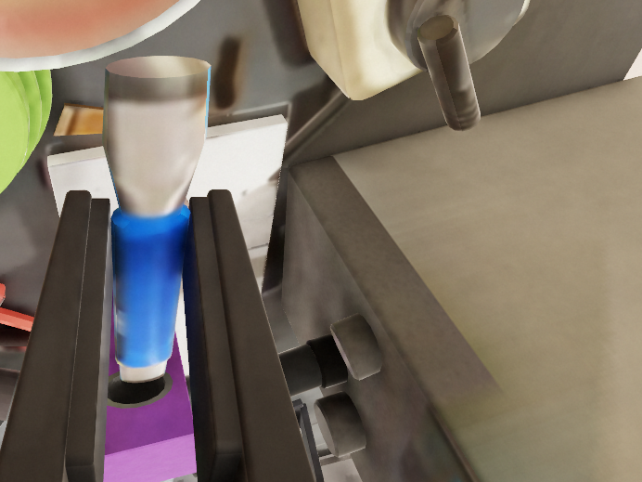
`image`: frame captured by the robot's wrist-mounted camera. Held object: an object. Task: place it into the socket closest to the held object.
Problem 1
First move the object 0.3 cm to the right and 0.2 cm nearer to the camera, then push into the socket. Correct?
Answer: Not yet. That move goes the wrong way. Swing the object's back end 4° to the left and 14° further from the camera, pivoting on its leading end. Shift the object 0.3 cm to the left and 0.2 cm nearer to the camera. Then guide it straight in.

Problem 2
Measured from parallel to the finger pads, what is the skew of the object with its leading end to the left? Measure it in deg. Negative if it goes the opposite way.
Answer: 0
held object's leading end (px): (142, 375)
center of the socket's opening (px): (135, 386)
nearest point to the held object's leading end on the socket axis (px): (134, 383)
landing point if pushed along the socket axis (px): (143, 378)
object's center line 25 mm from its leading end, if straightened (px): (133, 333)
